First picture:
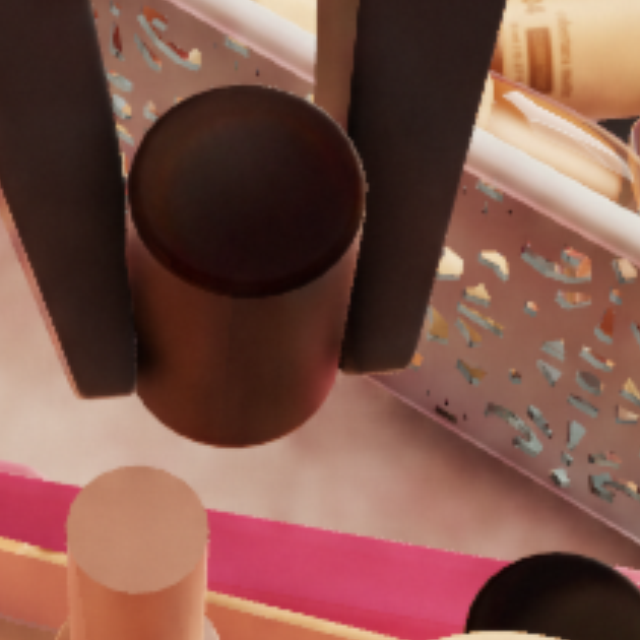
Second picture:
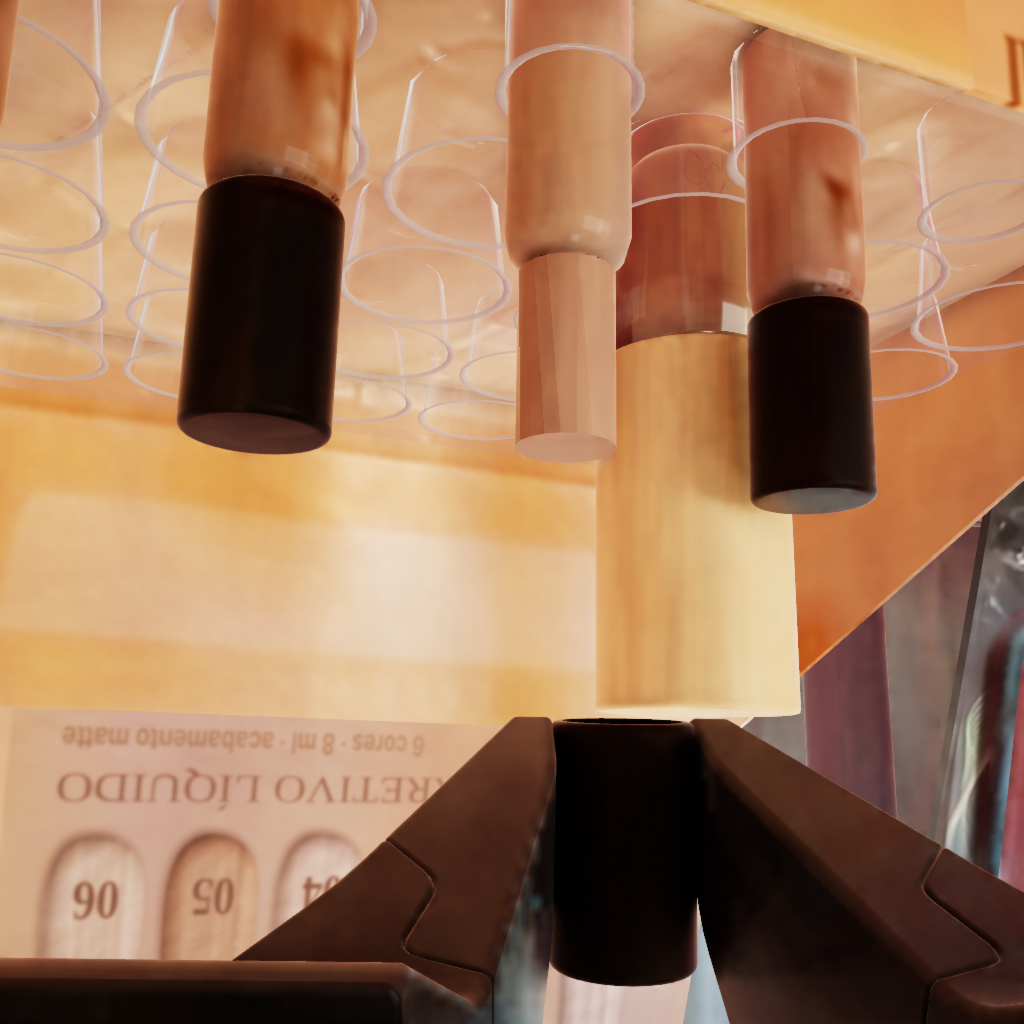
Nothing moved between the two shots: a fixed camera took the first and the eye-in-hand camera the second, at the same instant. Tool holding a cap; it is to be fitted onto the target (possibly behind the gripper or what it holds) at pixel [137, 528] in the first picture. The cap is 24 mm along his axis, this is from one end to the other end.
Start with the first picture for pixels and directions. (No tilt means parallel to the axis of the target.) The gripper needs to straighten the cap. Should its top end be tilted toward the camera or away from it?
away
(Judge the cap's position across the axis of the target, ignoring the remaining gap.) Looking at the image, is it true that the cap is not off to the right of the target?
No
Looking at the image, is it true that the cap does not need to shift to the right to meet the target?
Yes
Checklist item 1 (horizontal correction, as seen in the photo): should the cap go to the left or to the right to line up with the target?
Left
